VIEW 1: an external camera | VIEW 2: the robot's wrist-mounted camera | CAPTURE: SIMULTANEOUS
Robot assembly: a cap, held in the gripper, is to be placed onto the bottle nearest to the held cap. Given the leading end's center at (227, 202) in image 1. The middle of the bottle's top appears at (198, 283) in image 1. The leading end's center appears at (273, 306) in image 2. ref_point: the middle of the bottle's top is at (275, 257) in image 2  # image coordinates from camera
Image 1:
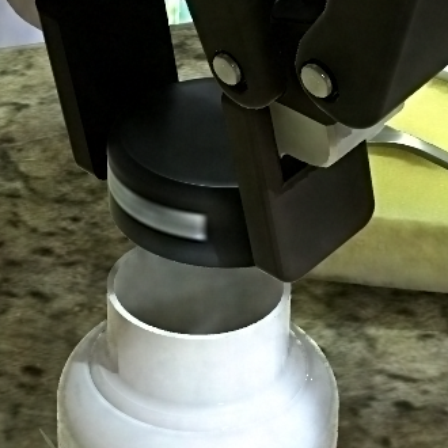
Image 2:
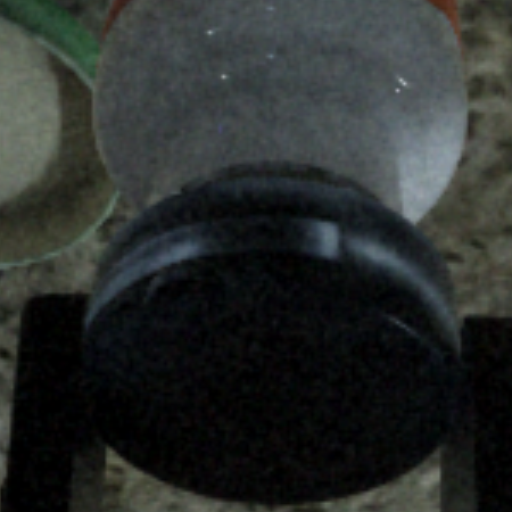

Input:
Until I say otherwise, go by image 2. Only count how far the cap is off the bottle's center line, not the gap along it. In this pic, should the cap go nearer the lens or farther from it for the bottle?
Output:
Farther
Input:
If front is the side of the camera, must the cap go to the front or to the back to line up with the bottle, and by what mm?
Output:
To the back, 6.6 mm.
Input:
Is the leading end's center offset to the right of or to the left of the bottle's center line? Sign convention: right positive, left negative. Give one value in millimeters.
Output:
0.0
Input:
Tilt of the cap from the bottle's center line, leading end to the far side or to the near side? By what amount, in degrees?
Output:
1 degree to the near side
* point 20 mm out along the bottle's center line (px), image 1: (199, 184)
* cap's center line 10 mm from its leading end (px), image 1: (227, 151)
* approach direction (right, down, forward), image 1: [0.00, 0.84, 0.54]
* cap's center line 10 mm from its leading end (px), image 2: (270, 378)
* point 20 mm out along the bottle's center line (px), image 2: (270, 388)
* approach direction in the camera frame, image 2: [0.02, -0.76, 0.65]
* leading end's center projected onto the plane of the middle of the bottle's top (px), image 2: (276, 219)
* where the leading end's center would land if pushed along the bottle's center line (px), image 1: (226, 268)
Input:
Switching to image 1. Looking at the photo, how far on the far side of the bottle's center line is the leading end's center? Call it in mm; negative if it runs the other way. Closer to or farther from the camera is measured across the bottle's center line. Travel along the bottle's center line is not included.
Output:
4.6
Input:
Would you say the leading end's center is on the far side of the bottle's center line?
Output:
yes
